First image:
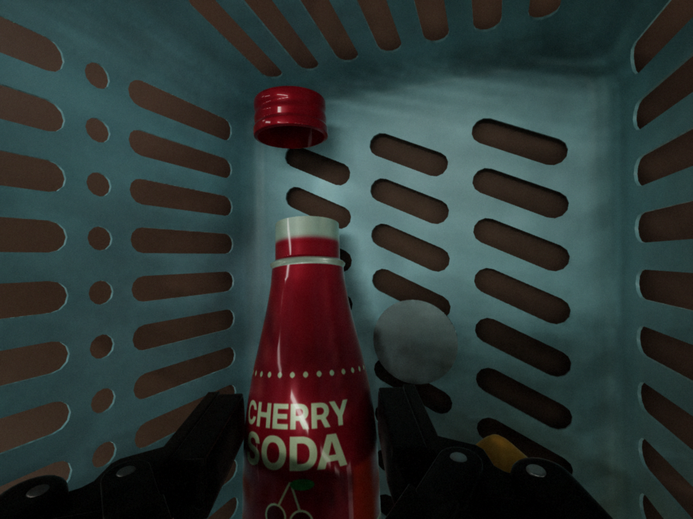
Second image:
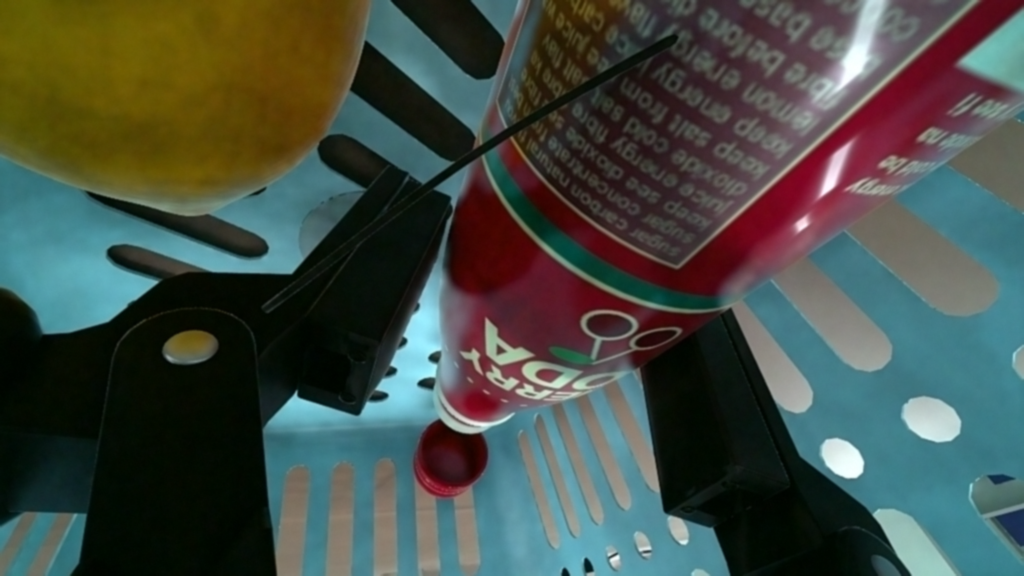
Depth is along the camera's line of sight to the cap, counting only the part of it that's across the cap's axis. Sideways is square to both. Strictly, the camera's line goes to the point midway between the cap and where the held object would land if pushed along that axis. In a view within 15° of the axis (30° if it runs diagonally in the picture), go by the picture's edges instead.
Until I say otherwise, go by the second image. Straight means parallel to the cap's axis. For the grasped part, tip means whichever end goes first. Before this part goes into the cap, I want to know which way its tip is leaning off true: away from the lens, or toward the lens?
Away from the lens
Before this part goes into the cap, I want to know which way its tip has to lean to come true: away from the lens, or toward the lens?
Toward the lens
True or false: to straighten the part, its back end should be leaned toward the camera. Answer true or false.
false
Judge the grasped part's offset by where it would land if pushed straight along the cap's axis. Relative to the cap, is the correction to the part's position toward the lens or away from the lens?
Toward the lens
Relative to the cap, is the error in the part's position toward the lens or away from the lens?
Away from the lens
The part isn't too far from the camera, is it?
Yes, it is.
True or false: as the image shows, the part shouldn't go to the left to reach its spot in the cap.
True
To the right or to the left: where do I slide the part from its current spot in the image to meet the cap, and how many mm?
To the right, 6 mm
